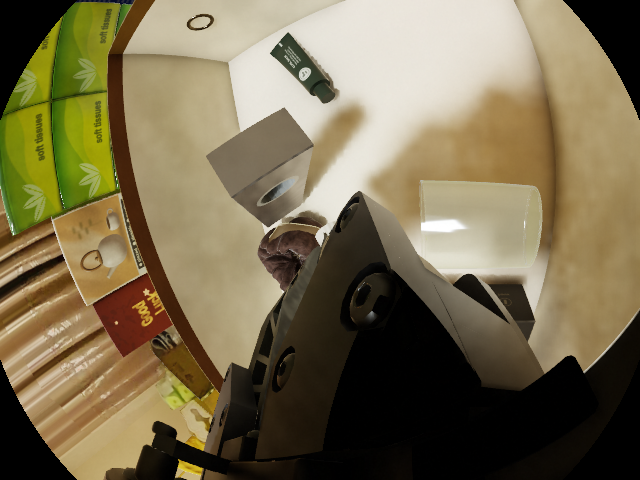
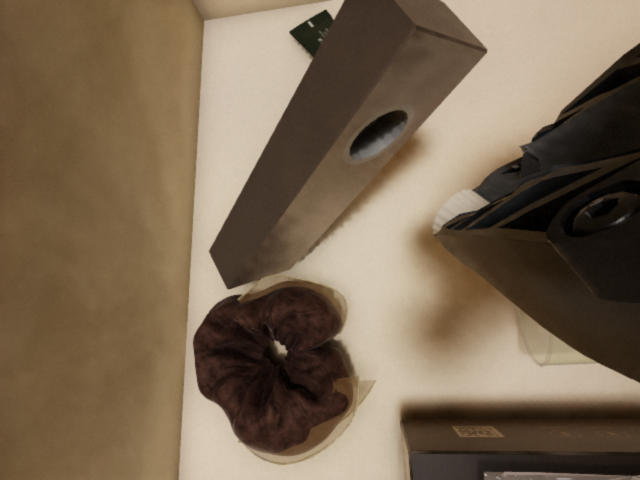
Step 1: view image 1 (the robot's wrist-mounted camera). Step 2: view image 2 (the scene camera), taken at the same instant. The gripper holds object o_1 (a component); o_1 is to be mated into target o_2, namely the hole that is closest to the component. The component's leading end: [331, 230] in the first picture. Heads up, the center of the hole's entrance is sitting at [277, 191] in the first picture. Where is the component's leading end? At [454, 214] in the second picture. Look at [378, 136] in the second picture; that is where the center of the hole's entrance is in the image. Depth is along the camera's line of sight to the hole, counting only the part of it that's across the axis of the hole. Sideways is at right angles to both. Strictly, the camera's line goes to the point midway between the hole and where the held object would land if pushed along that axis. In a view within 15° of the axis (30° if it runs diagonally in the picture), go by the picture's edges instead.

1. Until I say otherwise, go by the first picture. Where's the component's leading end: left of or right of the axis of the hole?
Right

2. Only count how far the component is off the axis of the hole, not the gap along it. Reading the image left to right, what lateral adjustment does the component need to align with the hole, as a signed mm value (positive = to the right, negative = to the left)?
-9.4 mm
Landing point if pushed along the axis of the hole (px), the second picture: [397, 137]
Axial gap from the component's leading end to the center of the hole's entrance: 27.9 mm

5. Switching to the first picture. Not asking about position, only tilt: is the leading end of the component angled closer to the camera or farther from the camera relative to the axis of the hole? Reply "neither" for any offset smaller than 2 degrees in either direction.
Farther

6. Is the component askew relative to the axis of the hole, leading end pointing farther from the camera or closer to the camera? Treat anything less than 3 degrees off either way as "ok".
Farther
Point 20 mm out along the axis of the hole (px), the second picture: [420, 194]
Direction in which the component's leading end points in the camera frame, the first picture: [-0.41, -0.82, 0.39]
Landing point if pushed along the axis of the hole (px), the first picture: [295, 180]

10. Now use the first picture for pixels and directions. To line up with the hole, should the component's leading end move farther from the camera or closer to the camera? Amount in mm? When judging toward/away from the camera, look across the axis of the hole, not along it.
Closer, 2.0 mm

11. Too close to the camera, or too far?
Too far.
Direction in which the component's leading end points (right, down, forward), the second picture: [-0.51, -0.56, 0.66]
